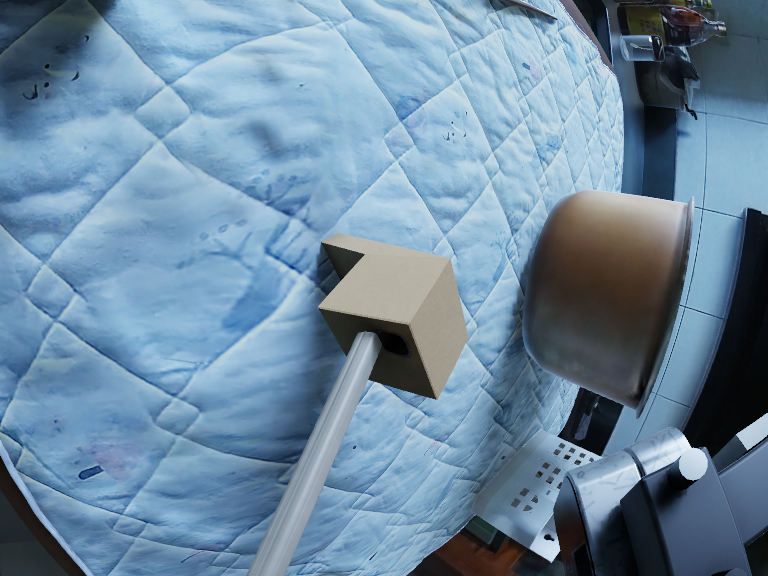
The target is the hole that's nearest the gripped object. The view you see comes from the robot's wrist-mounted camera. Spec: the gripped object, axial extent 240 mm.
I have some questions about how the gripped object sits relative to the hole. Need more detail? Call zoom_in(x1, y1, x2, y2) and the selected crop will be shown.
zoom_in(290, 280, 430, 420)
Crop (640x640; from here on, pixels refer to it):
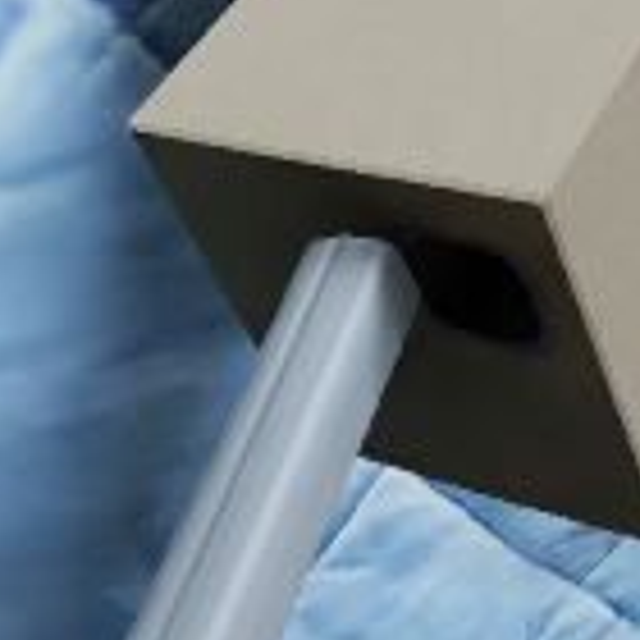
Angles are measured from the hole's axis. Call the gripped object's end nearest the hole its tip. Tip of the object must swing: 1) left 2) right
2
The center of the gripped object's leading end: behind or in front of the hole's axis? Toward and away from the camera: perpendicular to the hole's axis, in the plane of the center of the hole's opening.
Behind
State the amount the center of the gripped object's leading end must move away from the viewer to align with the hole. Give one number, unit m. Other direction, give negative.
-0.0024
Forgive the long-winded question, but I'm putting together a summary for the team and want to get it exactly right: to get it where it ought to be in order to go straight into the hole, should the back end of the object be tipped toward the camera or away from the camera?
Away
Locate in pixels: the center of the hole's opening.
[471, 291]
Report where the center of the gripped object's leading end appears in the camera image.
[368, 265]
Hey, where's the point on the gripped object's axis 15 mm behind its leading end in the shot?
[288, 447]
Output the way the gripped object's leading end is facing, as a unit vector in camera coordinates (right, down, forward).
[0.31, -0.68, 0.67]
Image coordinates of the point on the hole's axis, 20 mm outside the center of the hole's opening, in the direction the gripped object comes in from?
[313, 527]
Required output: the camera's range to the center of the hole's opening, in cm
10.4 cm
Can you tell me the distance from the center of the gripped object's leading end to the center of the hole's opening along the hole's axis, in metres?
0.0015
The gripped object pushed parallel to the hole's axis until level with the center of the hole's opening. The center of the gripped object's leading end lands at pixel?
[379, 249]
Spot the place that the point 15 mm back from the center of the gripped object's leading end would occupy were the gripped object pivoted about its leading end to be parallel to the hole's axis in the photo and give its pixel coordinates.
[247, 432]
